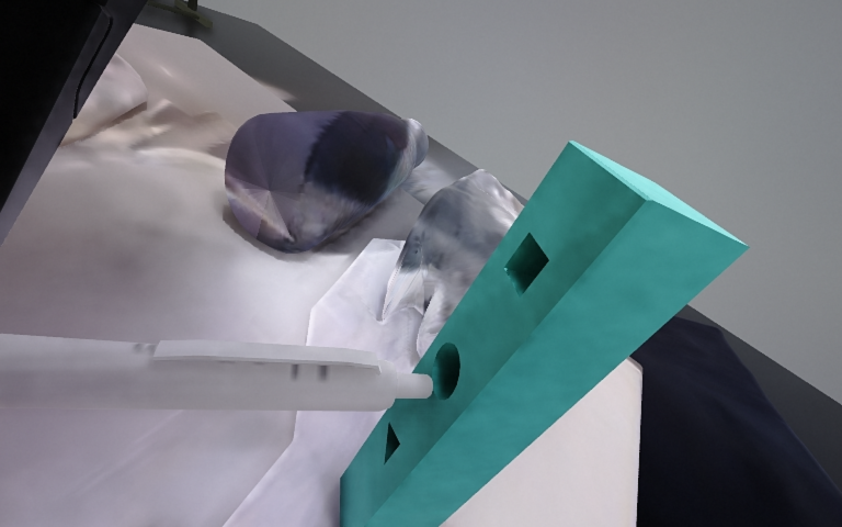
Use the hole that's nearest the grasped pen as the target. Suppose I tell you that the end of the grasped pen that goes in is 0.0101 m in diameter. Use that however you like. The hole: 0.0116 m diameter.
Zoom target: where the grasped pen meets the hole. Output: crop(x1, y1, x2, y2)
crop(230, 287, 470, 527)
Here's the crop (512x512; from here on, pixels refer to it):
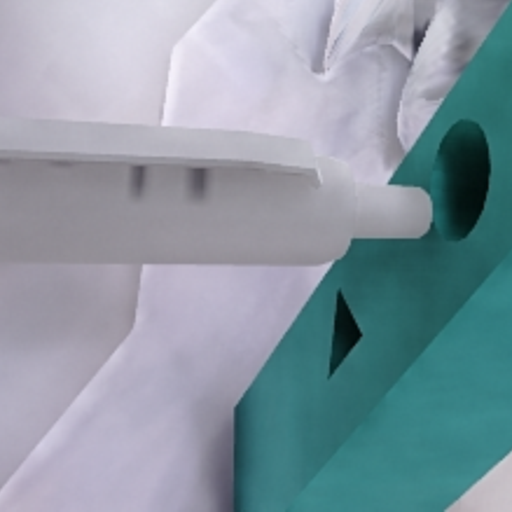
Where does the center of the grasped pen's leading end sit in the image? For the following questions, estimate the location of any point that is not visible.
[423, 212]
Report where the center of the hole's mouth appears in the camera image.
[458, 178]
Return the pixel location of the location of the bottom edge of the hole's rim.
[449, 242]
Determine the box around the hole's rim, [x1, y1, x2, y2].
[430, 119, 489, 241]
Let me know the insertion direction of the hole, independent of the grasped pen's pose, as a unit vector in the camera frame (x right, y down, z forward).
[0.89, 0.26, 0.37]
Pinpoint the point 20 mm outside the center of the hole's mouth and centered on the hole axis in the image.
[261, 144]
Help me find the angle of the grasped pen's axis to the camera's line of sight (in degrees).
64
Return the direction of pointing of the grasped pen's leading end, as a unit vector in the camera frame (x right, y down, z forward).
[0.91, 0.16, 0.39]
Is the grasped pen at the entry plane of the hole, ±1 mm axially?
Yes
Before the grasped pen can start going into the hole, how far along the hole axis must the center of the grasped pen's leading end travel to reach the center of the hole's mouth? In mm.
0.7 mm
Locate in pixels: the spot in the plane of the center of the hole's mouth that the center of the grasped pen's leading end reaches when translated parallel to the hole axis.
[429, 213]
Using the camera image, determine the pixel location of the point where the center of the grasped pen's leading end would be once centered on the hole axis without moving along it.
[452, 177]
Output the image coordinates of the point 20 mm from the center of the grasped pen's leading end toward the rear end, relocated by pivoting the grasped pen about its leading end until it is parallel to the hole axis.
[232, 183]
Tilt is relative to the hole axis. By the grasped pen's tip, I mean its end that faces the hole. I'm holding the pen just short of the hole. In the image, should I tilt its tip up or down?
Down
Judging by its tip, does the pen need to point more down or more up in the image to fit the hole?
down
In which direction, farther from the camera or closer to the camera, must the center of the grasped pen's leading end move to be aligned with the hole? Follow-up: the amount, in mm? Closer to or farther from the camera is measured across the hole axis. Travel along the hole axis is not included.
5.1 mm closer
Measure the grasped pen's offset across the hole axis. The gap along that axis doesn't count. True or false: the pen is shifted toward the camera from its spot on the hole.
False
